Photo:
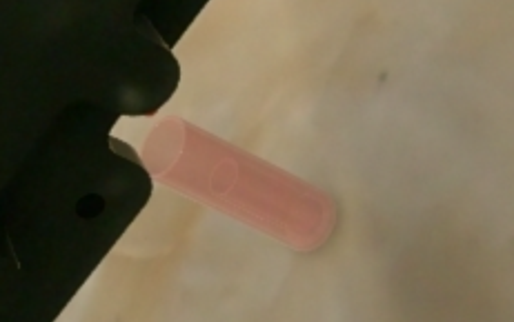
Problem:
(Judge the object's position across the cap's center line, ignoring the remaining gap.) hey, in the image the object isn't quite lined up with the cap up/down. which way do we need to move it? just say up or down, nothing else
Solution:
down
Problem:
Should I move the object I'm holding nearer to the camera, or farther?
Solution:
I should move it nearer.
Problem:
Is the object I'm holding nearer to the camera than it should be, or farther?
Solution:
It's farther than it should be.
